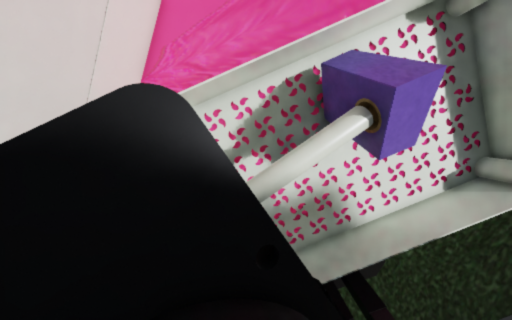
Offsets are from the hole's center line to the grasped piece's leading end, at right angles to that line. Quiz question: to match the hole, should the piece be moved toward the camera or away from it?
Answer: Away from it

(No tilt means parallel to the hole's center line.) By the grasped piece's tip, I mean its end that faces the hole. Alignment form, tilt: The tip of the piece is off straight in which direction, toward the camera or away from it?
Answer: The tip is off straight by 3.8° away from the camera.

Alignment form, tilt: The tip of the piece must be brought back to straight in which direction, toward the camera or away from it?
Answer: The tip must be brought back 3.8° toward the camera.

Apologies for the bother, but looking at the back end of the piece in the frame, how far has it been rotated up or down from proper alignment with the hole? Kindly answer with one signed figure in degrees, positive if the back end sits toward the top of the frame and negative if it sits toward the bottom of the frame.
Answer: -11.4°

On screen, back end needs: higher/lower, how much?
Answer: Higher, 11.4°

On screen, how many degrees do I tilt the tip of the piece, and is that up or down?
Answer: 11.4°, down
